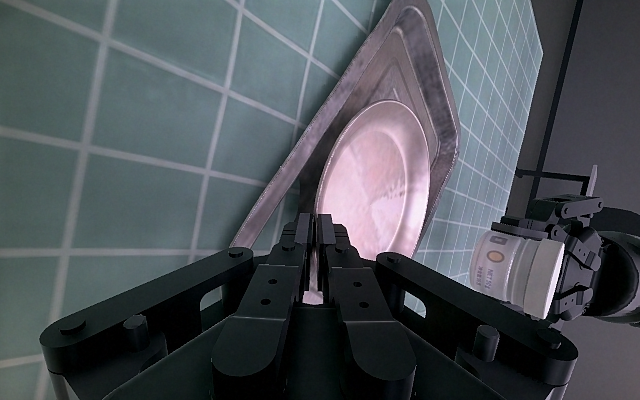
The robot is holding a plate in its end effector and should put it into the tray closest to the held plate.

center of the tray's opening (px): [385, 193]
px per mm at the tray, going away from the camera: 0.7
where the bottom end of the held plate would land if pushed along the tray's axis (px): [365, 203]
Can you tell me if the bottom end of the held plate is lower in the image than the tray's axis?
yes
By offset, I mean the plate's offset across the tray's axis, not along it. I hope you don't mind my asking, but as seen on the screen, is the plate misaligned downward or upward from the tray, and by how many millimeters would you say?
Downward, 10.7 mm
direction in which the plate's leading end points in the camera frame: [-0.74, -0.18, 0.65]
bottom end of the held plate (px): [369, 204]
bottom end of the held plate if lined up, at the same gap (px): [389, 194]
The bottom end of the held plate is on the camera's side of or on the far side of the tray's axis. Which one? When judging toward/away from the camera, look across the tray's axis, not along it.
camera's side
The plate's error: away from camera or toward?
Toward the camera.
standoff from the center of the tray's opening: 3.8 mm
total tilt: 1.1 degrees
